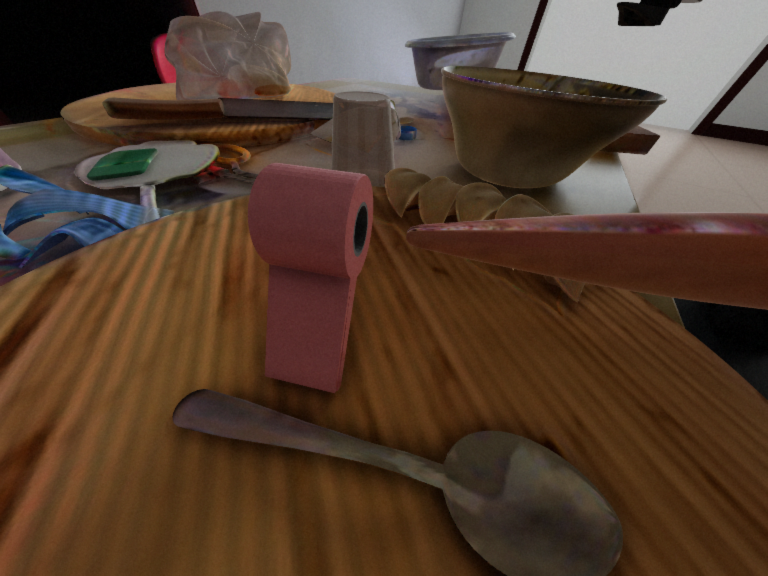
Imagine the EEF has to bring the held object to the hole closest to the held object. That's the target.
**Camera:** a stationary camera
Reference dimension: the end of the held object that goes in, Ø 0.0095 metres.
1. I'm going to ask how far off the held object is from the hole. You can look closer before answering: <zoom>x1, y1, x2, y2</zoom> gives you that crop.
<zoom>320, 90, 520, 290</zoom>
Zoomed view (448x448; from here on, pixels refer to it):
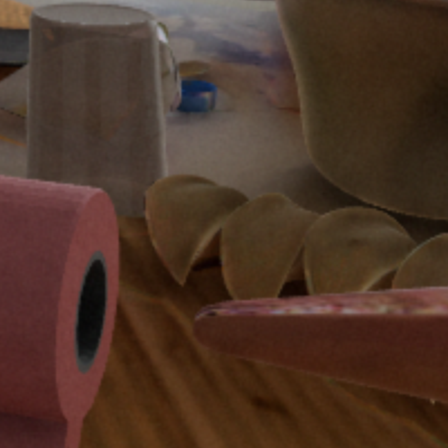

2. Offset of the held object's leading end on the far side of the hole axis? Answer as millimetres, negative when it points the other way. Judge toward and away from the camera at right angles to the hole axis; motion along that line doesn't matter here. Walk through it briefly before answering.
Leading end at [194, 325], hole at [92, 313]
Gap along the axis ≈ 15.1 mm
Pushed straight in, it lands at [92, 309]
Its miss has a component of 0.5 px to the near side
Scale that way ≈ 1.68 px/mm
Offset = 0.5 / 1.68 = 0.3 mm
Answer: -0.3

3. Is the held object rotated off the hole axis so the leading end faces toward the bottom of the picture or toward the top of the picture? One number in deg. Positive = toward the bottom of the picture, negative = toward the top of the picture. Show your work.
Leading end at [194, 325]
20 mm back along its center line: [337, 336]
If it were straight, that would be at [335, 348]
The difference has a component of 11.7 px toward the top of the picture
At about 7.42 px/mm, that's 11.7 / 7.42 = 1.6 mm
Its tail end leans asin(1.6 / 20) = 5° that way, so its leading end points toward the bottom of the picture
Answer: 5

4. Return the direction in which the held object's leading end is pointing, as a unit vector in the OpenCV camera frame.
[-0.99, -0.10, 0.12]

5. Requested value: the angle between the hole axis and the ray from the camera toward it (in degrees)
76

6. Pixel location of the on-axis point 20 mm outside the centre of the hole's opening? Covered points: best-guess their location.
[227, 335]

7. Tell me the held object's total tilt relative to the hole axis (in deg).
5
